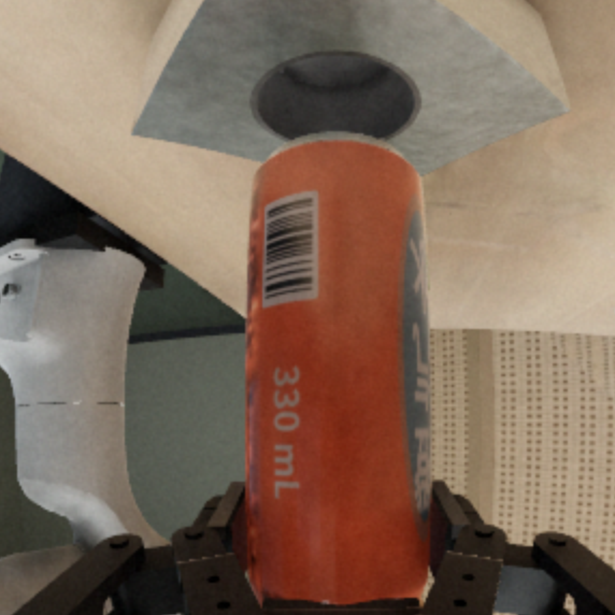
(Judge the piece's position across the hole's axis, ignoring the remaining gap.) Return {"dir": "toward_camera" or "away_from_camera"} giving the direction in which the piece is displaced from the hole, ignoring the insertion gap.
{"dir": "toward_camera"}
